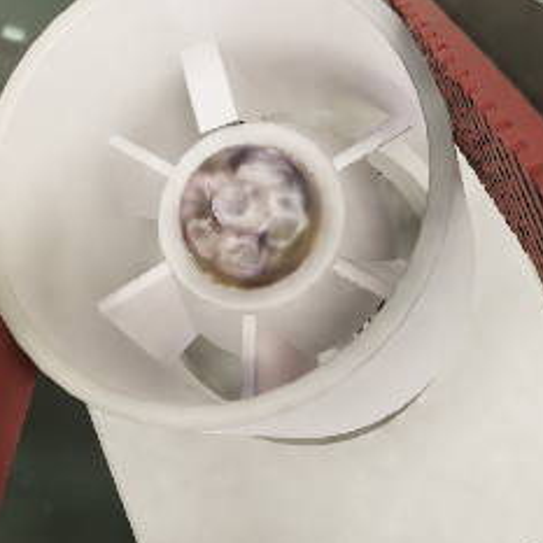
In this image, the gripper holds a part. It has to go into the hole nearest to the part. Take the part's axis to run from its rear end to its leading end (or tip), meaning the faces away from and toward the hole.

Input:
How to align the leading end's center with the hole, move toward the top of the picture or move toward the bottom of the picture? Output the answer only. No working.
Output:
down
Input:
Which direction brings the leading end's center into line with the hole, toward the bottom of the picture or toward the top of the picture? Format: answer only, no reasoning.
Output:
down
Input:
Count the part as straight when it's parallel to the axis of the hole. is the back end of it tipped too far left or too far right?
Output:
left
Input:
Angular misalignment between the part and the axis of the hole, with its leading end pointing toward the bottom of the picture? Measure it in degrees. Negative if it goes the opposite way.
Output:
12
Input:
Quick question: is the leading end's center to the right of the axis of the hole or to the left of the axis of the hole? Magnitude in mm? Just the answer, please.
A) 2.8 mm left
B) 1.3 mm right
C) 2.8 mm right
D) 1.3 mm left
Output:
D
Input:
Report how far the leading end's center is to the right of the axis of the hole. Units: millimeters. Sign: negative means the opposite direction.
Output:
-1.3
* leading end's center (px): [298, 257]
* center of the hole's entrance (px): [301, 284]
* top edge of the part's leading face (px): [303, 96]
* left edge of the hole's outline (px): [146, 283]
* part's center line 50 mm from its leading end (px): [208, 178]
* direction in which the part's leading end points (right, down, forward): [0.32, 0.32, 0.89]
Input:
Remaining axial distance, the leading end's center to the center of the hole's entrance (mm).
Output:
Hard to tell when looking along the axis: about 6 to 25 mm. A look from the side would settle it.
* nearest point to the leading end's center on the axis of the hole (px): [306, 291]
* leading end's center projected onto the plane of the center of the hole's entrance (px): [294, 254]
